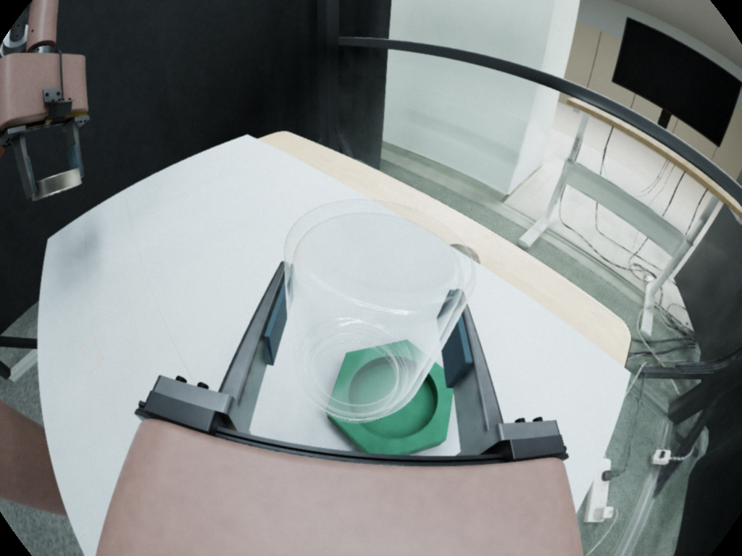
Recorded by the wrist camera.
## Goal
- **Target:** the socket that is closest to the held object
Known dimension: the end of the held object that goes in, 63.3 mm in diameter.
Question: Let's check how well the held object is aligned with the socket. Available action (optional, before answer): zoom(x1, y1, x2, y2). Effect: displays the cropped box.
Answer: zoom(160, 196, 520, 556)
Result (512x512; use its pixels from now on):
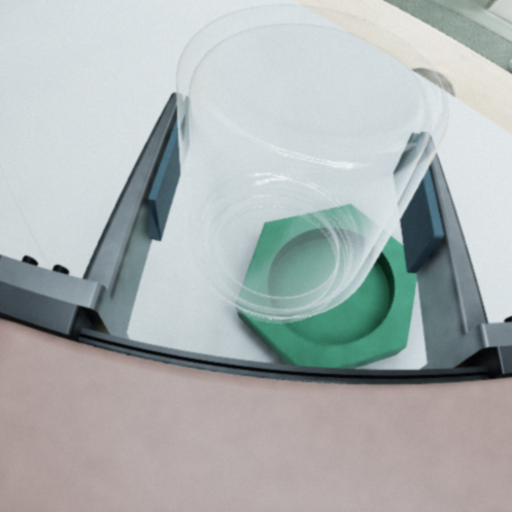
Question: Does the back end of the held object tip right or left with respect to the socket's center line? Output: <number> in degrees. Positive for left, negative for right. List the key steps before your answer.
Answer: Leading end at (275, 259)
50 mm back along its center line: (291, 188)
If it were straight, that would be at (273, 200)
The difference has a component of 15.3 px right
At about 2.91 px/mm, that's 15.3 / 2.91 = 5.3 mm
Its back end leans asin(5.3 / 50) = 6° that way, so its leading end points left
Final answer: -6
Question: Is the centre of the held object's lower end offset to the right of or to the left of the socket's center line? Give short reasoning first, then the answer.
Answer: Leading end at (275, 259), socket at (332, 283)
Gap along the axis ≈ 31.2 mm
Pushed straight in, it lands at (275, 284)
Its miss has a component of 55.5 px left
Scale that way ≈ 2.0 px/mm
Offset = 55.5 / 2.0 = 27.8 mm
Final answer: Left
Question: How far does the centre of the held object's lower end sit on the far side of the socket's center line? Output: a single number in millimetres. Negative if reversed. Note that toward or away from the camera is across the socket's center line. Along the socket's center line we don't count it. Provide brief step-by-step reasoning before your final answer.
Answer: Leading end at (275, 259), socket at (332, 283)
Gap along the axis ≈ 31.2 mm
Pushed straight in, it lands at (275, 284)
Its miss has a component of 8.5 px to the near side
Scale that way ≈ 1.83 px/mm
Offset = 8.5 / 1.83 = 4.6 mm
Final answer: -4.6
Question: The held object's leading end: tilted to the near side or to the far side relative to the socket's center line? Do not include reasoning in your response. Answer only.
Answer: Near side
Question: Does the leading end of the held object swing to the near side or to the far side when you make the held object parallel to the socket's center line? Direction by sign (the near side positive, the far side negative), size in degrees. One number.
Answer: -7
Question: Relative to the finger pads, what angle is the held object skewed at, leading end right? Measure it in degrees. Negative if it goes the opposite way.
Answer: 1
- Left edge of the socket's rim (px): (268, 274)
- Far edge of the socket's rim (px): (337, 227)
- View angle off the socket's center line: 21 degrees
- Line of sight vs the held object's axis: 31 degrees
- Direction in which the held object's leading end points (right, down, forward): [-0.16, 0.75, 0.64]
